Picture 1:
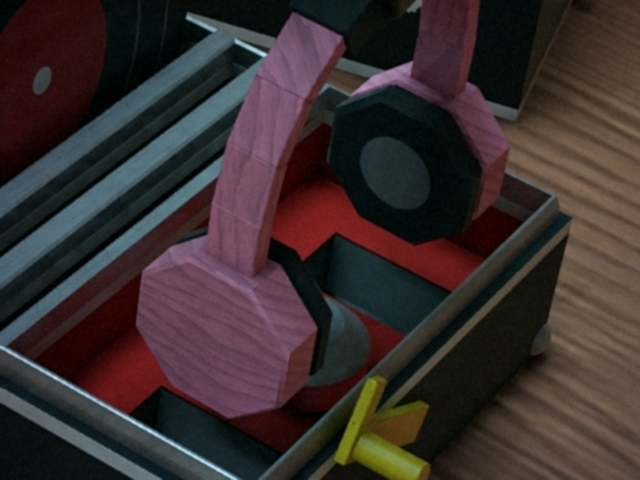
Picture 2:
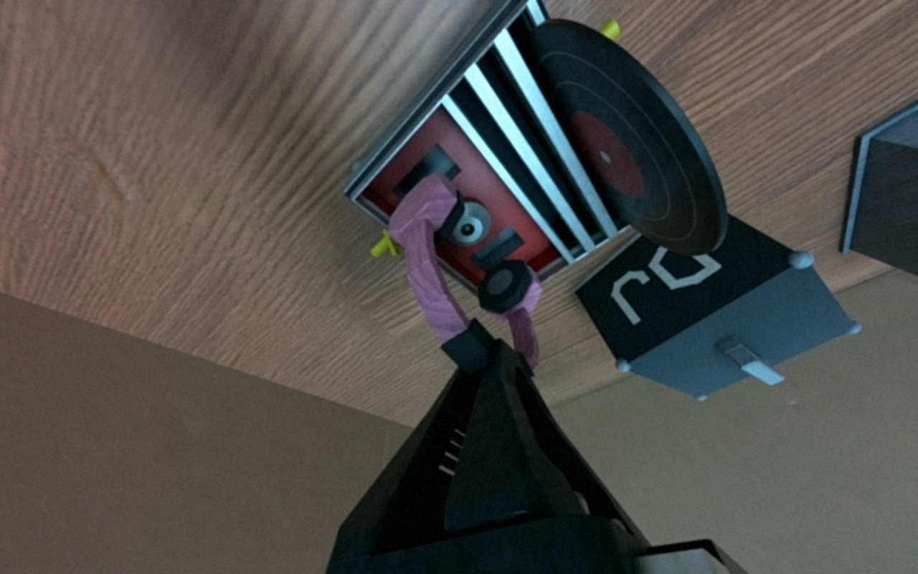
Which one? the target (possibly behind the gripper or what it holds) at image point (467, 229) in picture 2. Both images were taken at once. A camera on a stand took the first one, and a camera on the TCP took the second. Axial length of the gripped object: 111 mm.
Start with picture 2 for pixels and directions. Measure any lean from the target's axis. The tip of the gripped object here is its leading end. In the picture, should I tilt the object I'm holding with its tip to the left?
Yes
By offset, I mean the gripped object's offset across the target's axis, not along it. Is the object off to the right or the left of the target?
It's off to the left.
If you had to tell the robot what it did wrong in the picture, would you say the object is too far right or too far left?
I'd say it's too far left.
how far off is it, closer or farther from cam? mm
farther, 3 mm
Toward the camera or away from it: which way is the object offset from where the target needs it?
Away
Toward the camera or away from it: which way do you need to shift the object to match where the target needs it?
Toward
